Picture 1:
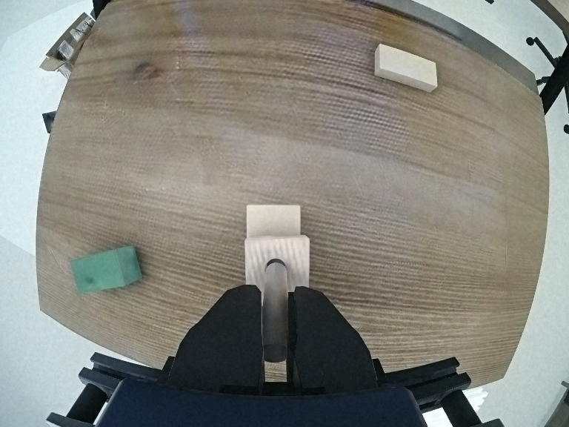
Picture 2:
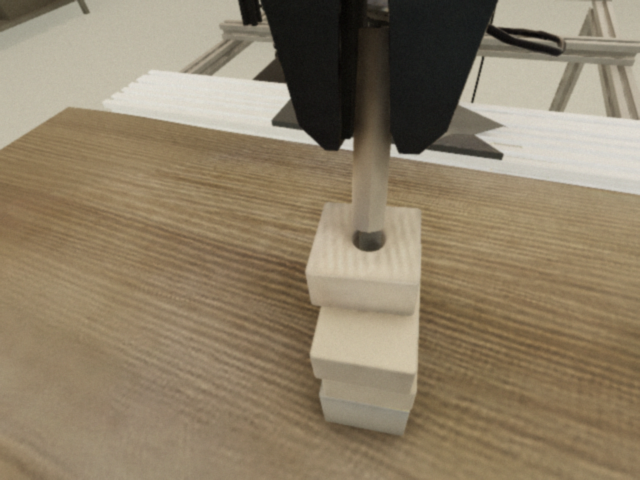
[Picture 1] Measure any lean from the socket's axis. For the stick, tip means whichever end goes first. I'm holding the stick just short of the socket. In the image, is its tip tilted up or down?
Up
